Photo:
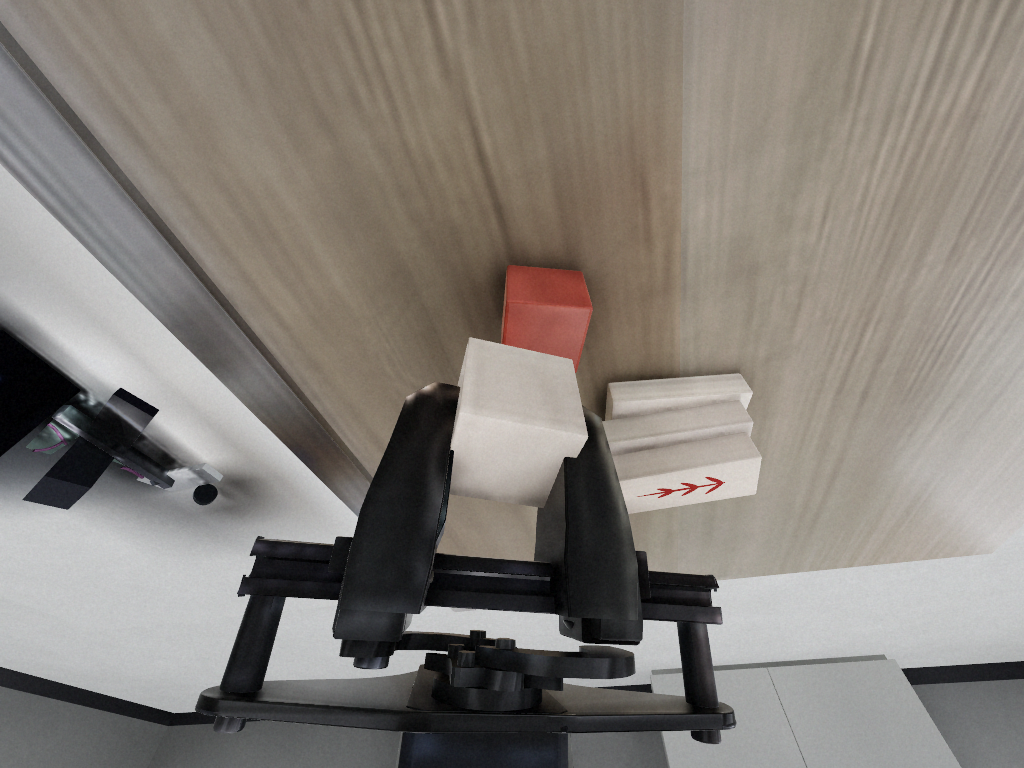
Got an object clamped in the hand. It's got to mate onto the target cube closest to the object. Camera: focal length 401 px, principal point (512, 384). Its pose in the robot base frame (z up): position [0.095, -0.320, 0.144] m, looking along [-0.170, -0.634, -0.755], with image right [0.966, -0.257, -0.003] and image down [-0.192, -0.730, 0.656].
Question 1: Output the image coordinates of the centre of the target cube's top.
(544, 340)
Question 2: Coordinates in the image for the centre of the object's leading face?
(508, 387)
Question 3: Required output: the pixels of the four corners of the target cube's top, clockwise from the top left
(505, 300), (594, 307), (577, 374), (499, 369)
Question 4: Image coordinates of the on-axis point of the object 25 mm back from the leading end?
(508, 455)
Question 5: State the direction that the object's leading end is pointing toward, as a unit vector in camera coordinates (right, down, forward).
[-0.01, -0.64, 0.77]
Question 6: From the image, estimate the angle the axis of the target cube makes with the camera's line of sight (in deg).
35 deg
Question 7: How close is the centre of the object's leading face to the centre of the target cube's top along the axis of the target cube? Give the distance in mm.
30.0 mm
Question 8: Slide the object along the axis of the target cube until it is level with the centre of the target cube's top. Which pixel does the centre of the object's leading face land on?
(509, 329)
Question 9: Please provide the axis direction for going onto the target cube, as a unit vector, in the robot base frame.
[0.00, 0.00, -1.00]
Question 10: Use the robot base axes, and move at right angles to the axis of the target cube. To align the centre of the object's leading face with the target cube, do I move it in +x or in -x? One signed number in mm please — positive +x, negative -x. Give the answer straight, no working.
10.6
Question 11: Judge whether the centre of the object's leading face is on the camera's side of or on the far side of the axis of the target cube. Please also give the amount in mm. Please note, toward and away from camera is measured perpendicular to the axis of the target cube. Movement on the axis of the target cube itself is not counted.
camera's side, 5.3 mm
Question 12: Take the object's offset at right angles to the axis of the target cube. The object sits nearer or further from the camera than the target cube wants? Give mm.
Nearer, 5.3 mm.
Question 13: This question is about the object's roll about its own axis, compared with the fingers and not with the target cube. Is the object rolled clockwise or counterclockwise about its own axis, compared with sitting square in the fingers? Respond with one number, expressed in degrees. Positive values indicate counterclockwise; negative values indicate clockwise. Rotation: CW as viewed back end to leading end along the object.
-6
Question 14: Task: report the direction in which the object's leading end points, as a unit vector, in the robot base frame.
[-0.01, -0.01, -1.00]
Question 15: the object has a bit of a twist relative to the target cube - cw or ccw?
cw
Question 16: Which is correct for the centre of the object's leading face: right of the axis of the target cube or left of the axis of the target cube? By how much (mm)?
left, 11.9 mm
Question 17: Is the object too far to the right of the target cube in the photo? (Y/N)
N
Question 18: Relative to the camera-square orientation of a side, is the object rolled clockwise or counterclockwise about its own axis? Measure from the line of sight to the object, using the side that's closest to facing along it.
clockwise
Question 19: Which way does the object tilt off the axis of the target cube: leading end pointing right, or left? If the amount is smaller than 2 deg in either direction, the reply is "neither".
neither
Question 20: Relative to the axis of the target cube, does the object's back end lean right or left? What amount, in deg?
right, 1 deg
